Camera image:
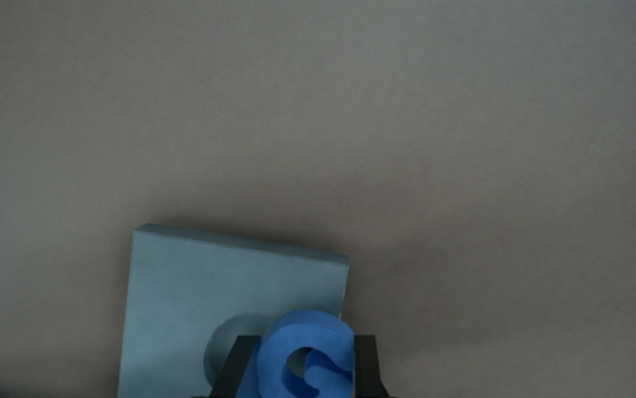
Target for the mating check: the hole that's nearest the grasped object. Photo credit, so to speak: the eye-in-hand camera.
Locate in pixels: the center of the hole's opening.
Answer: [256, 361]
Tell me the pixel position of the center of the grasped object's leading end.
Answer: [308, 352]
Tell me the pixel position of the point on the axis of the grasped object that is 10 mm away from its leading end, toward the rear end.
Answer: [306, 367]
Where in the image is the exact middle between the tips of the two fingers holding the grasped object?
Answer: [307, 363]
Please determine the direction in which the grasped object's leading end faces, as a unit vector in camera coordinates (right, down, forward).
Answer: [0.05, -0.17, 0.98]
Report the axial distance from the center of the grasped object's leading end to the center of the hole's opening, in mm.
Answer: 2.4 mm
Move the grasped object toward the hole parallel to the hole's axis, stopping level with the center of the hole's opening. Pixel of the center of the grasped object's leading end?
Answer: [309, 349]
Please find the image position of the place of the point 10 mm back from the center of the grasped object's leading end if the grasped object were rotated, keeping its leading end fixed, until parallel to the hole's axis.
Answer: [306, 367]
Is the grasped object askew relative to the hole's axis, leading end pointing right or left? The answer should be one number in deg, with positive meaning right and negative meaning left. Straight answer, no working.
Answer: -1
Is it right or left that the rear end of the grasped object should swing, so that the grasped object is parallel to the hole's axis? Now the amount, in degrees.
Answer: left, 1°
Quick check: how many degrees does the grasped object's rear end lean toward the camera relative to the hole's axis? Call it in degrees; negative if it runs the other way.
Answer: -1
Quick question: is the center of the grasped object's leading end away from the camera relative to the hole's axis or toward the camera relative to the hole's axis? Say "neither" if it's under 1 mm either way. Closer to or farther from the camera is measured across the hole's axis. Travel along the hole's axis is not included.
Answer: toward
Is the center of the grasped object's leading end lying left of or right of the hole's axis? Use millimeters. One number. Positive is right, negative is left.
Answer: +15.9
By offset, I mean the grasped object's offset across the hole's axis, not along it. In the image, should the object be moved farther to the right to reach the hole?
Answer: No
